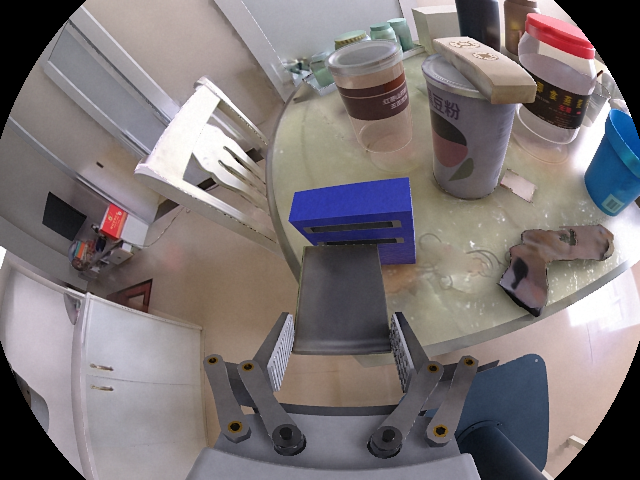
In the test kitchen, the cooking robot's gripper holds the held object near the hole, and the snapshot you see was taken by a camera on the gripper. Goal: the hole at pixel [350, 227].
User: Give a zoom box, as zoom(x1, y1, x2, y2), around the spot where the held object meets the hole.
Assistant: zoom(270, 160, 500, 390)
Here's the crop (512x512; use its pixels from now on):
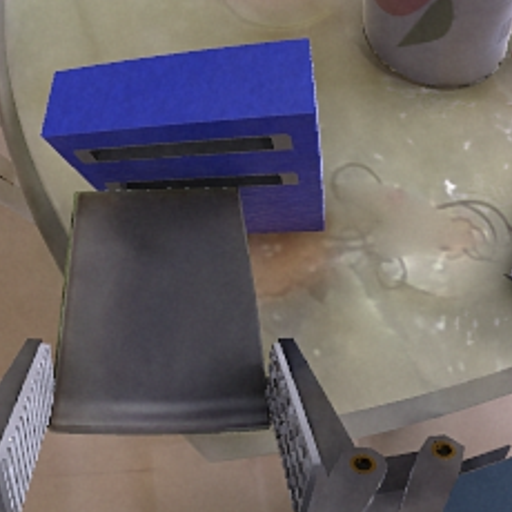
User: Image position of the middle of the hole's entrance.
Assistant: [178, 149]
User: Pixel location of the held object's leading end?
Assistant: [156, 192]
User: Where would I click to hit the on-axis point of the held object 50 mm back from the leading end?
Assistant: [158, 291]
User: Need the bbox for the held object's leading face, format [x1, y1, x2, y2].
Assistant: [74, 184, 238, 199]
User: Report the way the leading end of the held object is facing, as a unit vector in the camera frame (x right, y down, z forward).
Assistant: [0.04, -0.71, 0.70]
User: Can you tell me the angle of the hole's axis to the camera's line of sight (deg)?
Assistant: 62 degrees
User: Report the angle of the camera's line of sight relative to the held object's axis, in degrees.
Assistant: 47 degrees
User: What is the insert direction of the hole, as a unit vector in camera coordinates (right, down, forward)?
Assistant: [0.13, -0.91, 0.40]
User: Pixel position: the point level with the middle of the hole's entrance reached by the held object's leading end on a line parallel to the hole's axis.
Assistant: [158, 175]
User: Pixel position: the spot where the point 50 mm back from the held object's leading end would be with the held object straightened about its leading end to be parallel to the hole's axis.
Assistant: [144, 307]
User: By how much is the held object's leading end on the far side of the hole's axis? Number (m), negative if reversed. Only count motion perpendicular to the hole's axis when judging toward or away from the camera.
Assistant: 0.0254
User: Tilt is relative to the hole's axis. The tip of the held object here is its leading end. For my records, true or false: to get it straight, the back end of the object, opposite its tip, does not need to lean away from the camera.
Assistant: False
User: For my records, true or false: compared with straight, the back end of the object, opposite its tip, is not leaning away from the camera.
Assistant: True
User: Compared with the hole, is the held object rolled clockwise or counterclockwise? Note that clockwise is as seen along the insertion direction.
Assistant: Clockwise
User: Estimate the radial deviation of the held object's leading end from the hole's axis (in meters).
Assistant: 0.0264 m
